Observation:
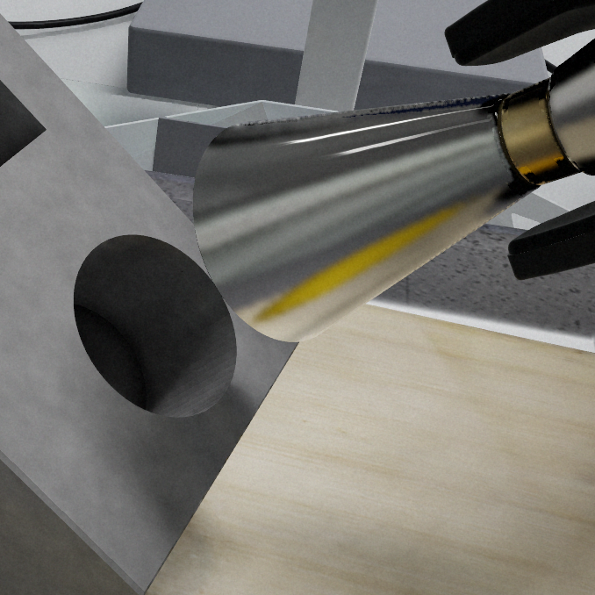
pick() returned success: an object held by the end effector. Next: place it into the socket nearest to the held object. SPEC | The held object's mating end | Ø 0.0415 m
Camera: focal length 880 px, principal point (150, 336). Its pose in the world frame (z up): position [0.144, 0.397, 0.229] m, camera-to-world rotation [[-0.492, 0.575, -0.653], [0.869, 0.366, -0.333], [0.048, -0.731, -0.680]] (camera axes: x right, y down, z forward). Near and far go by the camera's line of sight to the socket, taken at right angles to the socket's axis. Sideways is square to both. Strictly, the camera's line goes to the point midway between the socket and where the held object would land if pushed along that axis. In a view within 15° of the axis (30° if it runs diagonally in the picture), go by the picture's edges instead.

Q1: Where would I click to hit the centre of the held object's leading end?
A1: (277, 231)
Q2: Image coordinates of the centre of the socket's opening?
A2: (159, 323)
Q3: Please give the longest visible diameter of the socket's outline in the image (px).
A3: 197 px
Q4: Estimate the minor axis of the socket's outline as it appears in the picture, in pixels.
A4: 144 px
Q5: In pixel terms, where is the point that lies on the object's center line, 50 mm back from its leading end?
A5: (536, 135)
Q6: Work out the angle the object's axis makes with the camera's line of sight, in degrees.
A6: 50 deg
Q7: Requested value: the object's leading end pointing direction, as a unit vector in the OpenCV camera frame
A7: [-0.62, 0.17, 0.77]
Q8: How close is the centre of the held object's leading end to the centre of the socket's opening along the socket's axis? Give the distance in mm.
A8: 39 mm
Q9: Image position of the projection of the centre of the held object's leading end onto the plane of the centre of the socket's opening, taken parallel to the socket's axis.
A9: (157, 313)
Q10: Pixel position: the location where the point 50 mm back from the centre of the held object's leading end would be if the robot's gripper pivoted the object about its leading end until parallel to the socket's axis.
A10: (511, 68)
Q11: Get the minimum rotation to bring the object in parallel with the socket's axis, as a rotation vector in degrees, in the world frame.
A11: [10, -5, 3]
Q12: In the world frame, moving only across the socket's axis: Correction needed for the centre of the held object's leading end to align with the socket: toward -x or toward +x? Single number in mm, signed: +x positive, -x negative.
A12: 1
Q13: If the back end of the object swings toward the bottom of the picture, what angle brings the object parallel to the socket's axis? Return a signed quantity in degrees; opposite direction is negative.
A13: -11
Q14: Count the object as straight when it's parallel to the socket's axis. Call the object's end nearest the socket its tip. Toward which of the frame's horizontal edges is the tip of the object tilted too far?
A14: Toward the top edge
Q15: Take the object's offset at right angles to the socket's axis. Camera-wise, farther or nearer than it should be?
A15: Farther
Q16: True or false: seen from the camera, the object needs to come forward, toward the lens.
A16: True
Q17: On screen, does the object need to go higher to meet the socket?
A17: No
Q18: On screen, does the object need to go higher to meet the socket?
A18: No
